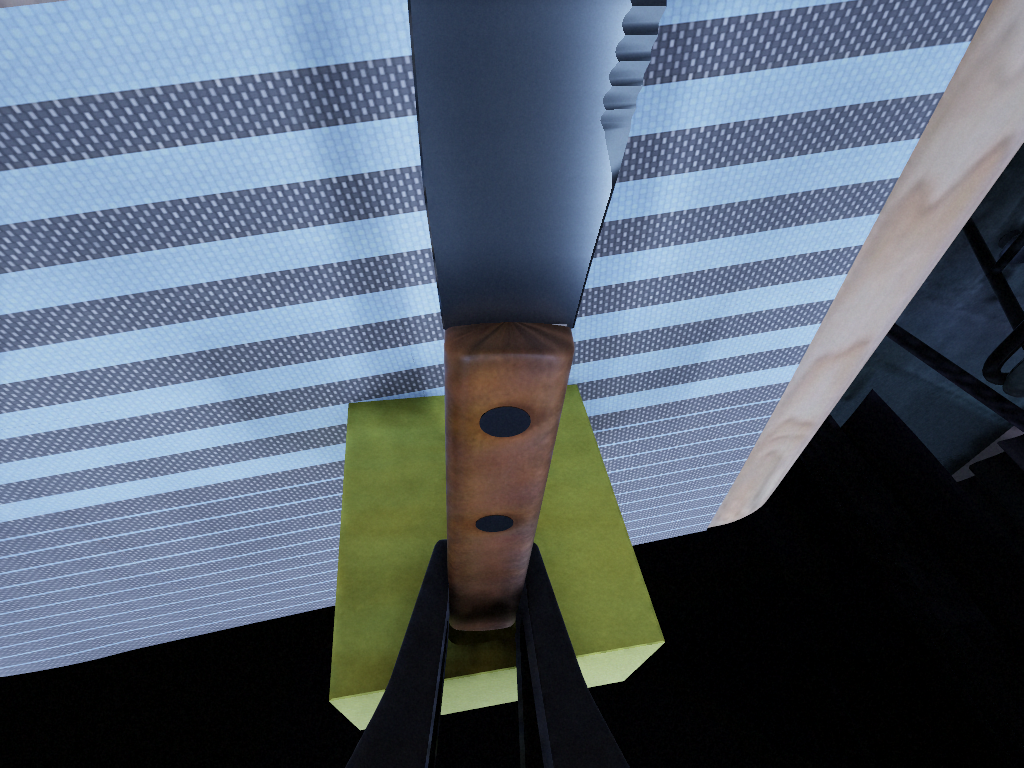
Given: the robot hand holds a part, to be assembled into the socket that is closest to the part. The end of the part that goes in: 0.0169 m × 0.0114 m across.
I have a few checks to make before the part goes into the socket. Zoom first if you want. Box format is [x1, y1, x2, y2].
[380, 470, 620, 710]
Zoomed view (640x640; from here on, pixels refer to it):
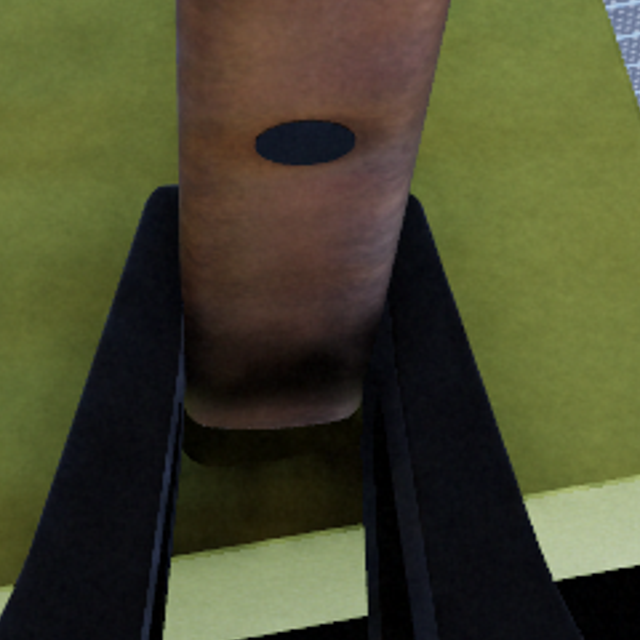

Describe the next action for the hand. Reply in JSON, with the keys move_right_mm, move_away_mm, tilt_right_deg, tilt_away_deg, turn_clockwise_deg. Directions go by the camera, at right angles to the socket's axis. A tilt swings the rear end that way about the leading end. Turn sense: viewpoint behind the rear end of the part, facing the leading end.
{"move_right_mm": 1.5, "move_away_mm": 1.9, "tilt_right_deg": 0, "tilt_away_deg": 1, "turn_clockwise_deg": -6}

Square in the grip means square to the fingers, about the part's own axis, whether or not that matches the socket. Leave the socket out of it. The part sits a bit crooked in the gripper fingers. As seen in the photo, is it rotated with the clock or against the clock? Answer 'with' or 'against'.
against

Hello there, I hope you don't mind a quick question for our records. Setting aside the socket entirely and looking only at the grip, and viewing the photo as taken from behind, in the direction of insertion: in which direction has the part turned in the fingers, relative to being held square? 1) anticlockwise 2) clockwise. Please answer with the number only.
1
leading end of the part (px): x=269, y=370
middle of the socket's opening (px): x=285, y=364
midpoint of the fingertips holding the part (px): x=281, y=210
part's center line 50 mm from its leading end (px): x=289, y=141
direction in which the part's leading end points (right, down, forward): [-0.07, 0.65, 0.75]
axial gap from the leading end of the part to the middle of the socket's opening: 3.9 mm
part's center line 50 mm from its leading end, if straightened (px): x=286, y=127
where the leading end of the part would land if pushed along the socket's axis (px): x=268, y=383
